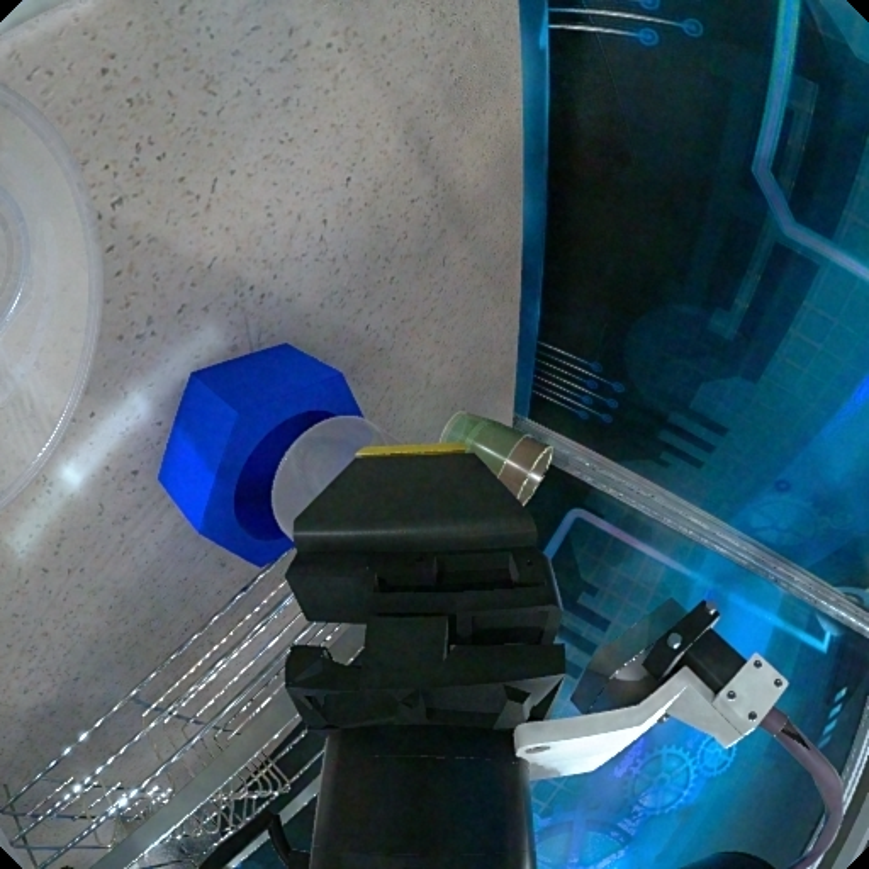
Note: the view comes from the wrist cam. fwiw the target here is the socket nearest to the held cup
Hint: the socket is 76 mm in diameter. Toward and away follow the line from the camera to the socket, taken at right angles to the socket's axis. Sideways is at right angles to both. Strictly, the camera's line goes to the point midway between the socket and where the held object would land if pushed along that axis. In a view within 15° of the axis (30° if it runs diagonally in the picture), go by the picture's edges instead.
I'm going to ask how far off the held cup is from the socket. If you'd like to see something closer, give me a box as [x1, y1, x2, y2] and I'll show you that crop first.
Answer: [190, 330, 450, 590]
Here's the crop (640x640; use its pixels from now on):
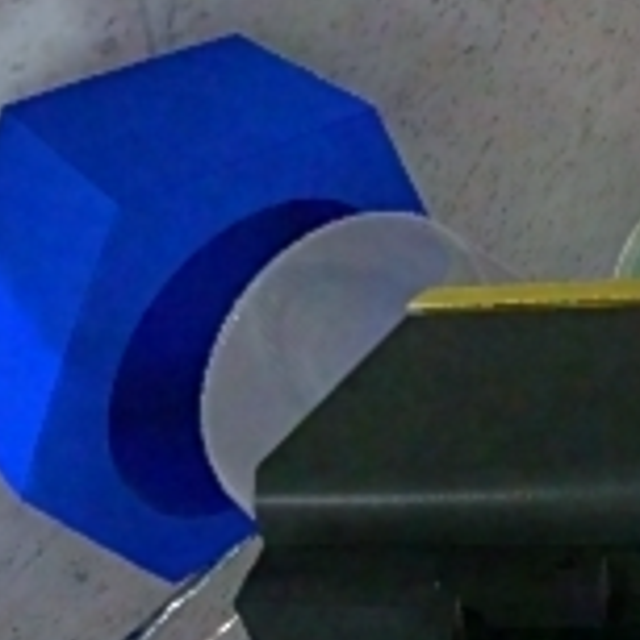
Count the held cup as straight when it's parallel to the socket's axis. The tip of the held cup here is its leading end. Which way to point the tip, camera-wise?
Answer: Toward the camera.
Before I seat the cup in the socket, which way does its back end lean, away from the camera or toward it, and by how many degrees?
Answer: Toward the camera, by 15 degrees.
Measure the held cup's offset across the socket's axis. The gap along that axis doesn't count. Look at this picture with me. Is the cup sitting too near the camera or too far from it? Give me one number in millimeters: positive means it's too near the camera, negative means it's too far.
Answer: -13.2 mm
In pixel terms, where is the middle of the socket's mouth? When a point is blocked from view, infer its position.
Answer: (263, 367)
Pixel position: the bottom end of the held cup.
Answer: (358, 377)
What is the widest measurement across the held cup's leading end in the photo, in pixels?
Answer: 346 px
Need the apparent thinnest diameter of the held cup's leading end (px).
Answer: 257 px
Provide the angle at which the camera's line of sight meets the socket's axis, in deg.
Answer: 53 degrees
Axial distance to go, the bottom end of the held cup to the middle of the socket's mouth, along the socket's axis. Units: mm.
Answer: 11.8 mm
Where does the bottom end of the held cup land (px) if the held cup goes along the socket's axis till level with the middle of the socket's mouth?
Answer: (322, 350)
